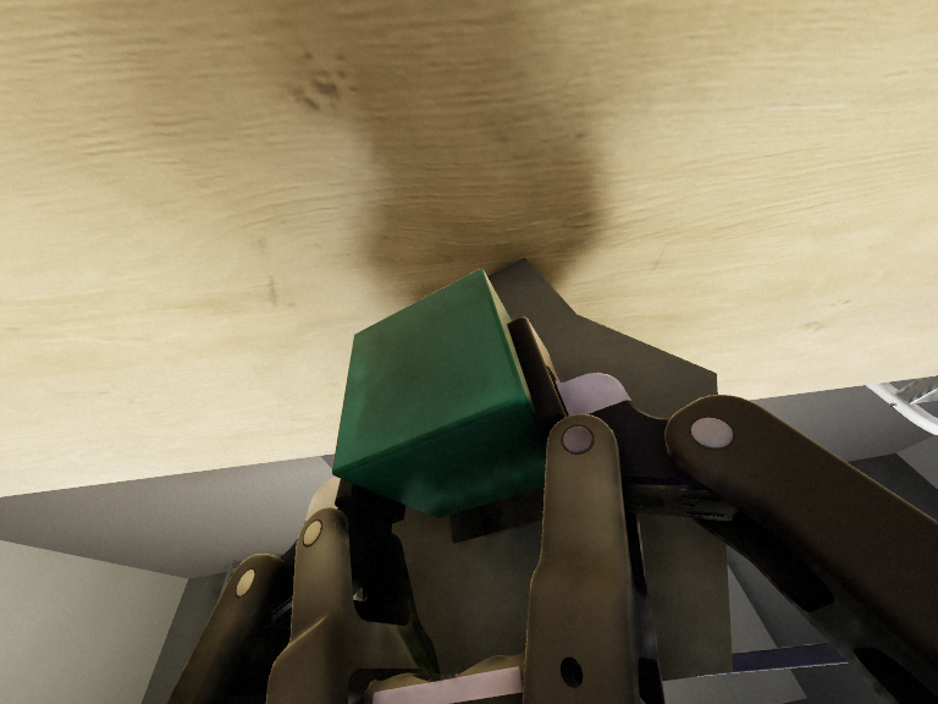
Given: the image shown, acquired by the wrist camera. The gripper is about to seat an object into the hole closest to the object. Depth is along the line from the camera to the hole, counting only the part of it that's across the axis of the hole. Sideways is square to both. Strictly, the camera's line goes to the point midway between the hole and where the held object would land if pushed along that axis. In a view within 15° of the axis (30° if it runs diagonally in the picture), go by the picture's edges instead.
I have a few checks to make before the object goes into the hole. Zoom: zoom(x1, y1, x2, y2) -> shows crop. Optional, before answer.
zoom(350, 320, 640, 610)
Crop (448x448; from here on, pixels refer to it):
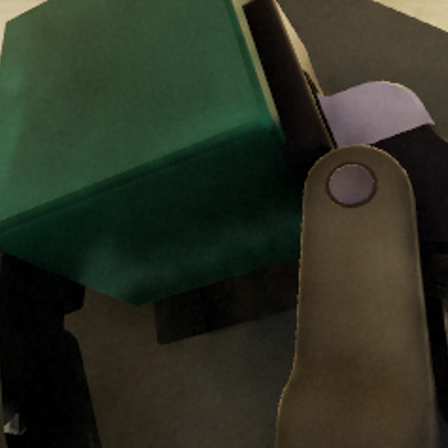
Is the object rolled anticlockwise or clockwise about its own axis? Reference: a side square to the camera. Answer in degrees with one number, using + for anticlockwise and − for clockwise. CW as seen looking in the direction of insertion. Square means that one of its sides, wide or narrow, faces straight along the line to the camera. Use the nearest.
-29
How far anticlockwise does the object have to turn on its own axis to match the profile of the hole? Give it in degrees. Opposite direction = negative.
-1
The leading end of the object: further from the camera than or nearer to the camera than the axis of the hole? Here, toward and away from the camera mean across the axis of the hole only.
further
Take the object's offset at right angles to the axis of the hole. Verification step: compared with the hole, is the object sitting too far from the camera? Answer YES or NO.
YES
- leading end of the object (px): (216, 172)
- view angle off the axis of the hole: 29°
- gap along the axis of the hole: 9.2 mm
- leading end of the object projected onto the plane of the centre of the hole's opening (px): (230, 185)
